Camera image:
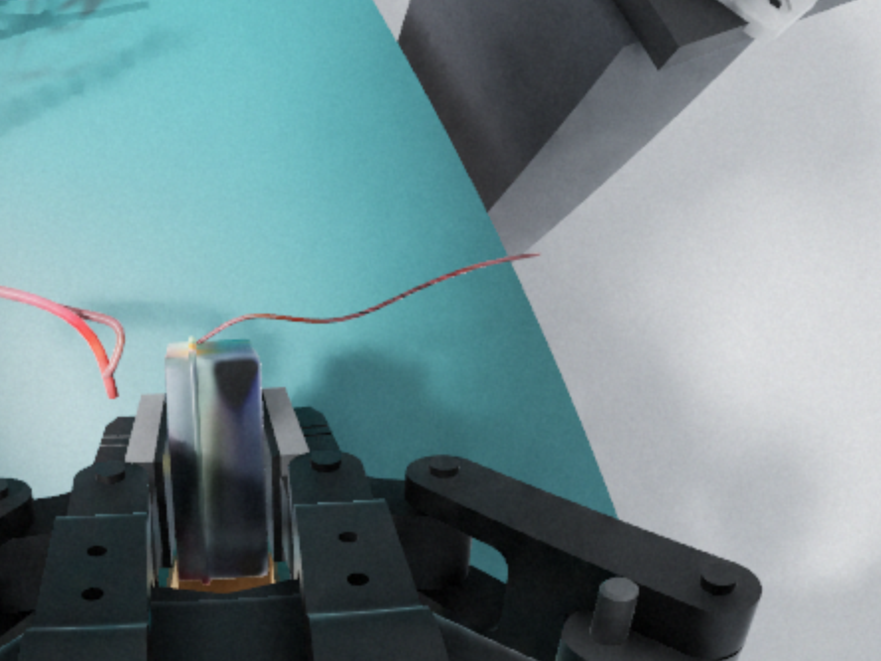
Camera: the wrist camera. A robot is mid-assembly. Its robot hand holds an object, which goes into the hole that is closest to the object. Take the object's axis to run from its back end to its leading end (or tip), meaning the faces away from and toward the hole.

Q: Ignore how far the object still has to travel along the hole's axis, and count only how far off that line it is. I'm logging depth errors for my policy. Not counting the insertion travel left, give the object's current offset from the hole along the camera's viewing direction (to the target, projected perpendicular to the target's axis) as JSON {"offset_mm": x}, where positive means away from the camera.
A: {"offset_mm": 5}
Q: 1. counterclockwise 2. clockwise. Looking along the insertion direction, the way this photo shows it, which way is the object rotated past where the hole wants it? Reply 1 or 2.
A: 1
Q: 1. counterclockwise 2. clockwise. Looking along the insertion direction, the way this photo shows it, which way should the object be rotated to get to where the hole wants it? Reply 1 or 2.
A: 2
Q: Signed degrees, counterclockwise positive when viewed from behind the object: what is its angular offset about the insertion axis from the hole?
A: +3
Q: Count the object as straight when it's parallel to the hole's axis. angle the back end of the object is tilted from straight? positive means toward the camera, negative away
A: -2°
